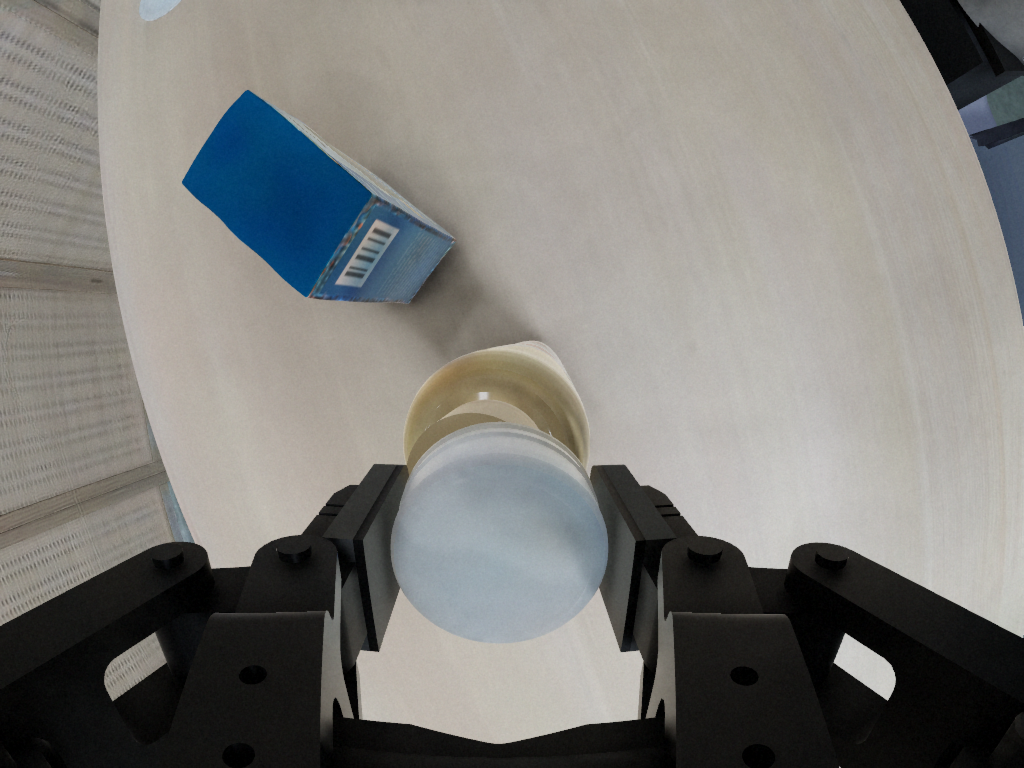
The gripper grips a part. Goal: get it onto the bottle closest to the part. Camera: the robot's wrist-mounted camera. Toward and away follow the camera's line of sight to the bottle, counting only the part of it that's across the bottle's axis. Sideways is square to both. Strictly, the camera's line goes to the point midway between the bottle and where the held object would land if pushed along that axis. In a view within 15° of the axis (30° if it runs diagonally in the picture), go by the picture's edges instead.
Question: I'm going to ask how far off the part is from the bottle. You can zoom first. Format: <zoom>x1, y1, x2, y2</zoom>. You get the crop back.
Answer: <zoom>340, 350, 680, 690</zoom>
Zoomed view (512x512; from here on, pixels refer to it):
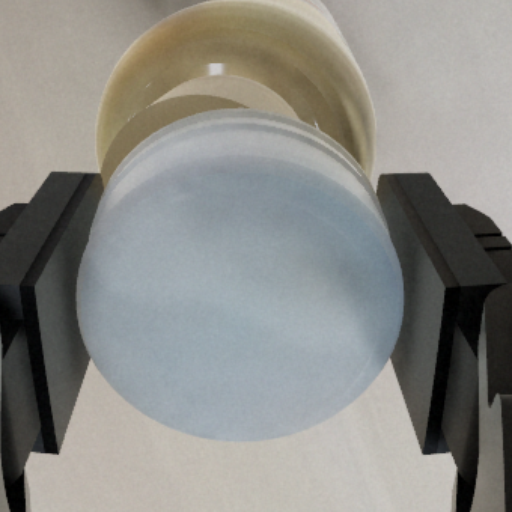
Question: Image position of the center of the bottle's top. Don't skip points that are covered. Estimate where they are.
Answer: (200, 199)
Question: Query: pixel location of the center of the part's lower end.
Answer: (239, 247)
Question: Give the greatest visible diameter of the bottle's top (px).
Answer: 212 px
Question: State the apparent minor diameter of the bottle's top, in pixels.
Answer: 198 px
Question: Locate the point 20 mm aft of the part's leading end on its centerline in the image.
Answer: (240, 320)
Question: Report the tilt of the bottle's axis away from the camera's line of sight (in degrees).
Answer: 19 degrees
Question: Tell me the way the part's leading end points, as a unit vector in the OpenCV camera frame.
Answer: [-0.03, -0.19, 0.98]
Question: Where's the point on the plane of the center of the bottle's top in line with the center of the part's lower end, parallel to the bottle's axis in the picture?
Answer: (252, 208)
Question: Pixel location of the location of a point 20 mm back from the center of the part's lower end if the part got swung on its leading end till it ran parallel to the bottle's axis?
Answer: (219, 305)
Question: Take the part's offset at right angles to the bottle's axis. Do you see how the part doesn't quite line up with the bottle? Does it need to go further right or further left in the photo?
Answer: It needs to go further left.
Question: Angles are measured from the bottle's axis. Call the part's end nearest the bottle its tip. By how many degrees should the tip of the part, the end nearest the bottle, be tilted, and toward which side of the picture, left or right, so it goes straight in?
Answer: 9° to the right
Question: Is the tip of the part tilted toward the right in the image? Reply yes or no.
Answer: no
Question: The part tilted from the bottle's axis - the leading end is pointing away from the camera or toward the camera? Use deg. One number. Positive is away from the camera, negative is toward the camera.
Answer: -2
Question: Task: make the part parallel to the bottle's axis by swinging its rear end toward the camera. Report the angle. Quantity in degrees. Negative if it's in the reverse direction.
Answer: 2
